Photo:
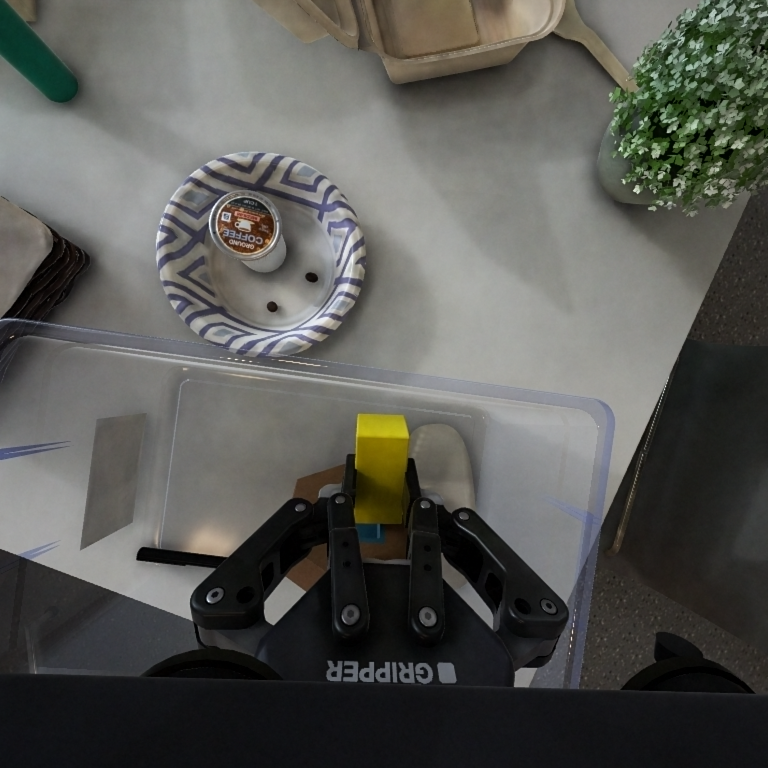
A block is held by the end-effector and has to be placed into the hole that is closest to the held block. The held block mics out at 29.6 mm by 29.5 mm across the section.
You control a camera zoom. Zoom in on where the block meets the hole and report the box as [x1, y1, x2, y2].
[280, 410, 490, 620]
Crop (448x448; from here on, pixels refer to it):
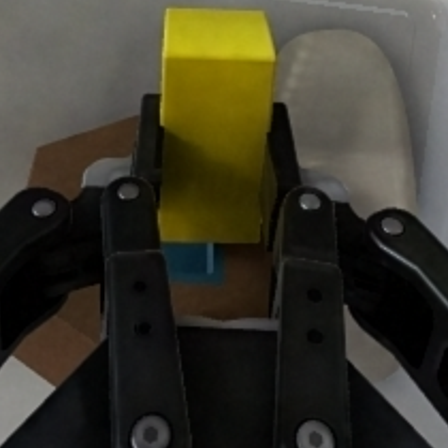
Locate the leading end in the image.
[206, 209]
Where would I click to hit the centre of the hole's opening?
[156, 217]
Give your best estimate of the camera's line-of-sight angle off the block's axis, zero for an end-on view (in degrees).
50°
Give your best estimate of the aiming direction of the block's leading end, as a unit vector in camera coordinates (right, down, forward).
[-0.06, 0.94, 0.33]
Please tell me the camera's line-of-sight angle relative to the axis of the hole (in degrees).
36°
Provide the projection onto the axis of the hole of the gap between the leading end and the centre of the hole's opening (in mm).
7.7 mm
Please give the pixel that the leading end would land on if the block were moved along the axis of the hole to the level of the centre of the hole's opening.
[203, 224]
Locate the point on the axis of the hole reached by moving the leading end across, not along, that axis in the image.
[159, 201]
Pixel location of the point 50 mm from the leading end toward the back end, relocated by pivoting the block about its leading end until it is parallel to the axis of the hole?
[231, 89]
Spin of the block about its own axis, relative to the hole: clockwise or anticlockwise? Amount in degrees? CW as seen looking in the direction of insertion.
0°
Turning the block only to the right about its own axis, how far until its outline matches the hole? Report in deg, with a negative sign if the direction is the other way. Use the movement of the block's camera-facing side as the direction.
0
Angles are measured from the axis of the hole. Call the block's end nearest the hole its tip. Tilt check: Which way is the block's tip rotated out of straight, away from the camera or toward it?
The tip is rotated 13° toward the camera.
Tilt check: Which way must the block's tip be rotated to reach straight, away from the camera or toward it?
The tip must be rotated 13° away from the camera.
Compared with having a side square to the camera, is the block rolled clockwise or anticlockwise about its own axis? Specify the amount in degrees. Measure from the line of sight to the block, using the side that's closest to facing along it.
Anticlockwise, 4°
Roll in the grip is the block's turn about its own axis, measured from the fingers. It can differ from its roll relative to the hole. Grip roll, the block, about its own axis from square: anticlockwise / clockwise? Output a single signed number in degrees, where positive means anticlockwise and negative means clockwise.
1
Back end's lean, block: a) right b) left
b
